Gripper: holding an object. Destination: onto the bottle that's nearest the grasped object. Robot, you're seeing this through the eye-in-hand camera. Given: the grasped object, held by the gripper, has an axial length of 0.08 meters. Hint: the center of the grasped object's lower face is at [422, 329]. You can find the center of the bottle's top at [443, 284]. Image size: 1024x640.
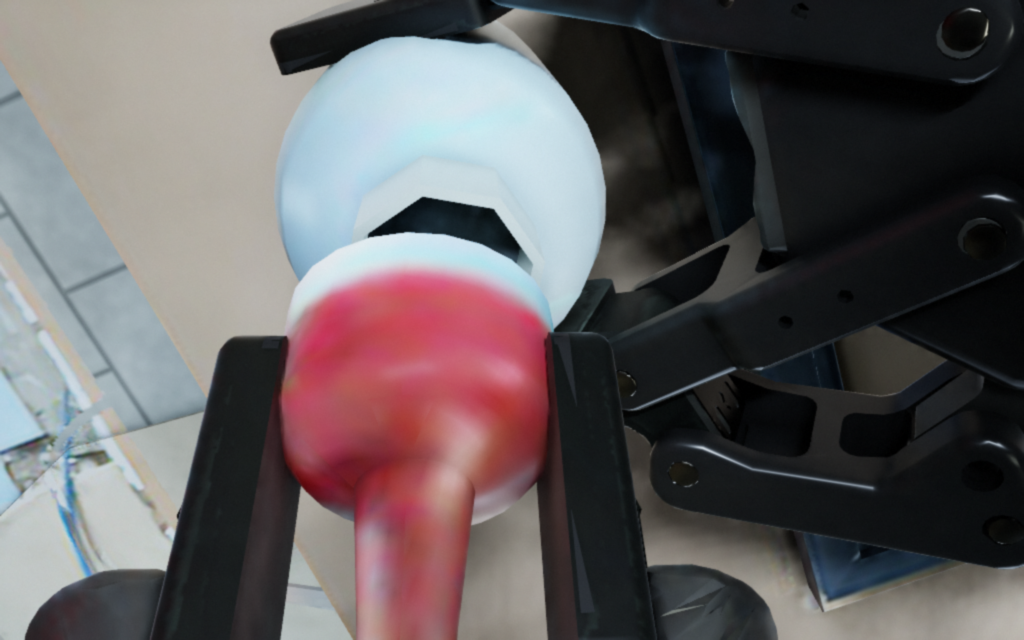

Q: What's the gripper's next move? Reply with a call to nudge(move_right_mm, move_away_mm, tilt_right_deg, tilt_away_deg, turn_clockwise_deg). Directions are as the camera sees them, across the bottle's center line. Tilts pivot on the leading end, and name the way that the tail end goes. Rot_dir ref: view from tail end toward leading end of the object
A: nudge(2.5, -2.8, 1, -22, 0)
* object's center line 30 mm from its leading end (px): [412, 553]
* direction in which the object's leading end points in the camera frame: [-0.03, -0.71, 0.70]
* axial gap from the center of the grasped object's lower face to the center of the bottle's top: 8 mm
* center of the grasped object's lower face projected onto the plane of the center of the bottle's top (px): [423, 304]
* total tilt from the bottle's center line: 22.5 degrees
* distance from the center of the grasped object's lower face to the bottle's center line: 4 mm
